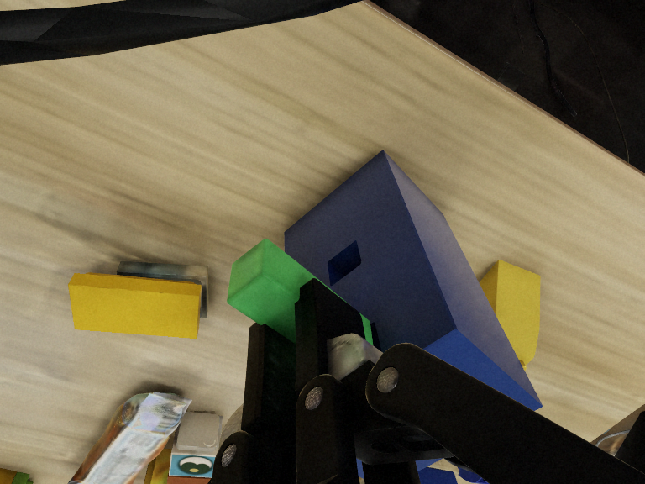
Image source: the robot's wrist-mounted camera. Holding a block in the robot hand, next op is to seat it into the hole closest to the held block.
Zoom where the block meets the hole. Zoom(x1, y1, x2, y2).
zoom(190, 180, 410, 400)
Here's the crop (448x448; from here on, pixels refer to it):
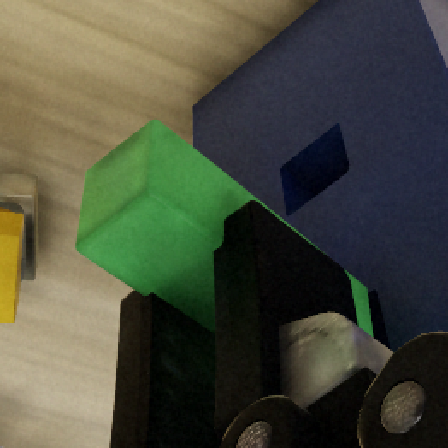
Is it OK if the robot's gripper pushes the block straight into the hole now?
Not yet. Twist the block 5° anticlockwise, as seen from its tail end. Then guide it straight in.
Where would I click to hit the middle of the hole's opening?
(345, 350)
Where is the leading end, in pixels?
(337, 345)
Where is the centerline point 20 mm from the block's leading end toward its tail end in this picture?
(253, 285)
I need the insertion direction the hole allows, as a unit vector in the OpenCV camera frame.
[0.68, 0.57, 0.46]
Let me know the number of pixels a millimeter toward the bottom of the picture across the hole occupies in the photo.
6.1
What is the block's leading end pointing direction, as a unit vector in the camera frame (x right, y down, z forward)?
[0.67, 0.57, 0.47]
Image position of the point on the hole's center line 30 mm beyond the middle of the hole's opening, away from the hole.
(217, 257)
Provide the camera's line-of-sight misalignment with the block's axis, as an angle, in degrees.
51
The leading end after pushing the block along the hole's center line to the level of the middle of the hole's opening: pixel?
(346, 351)
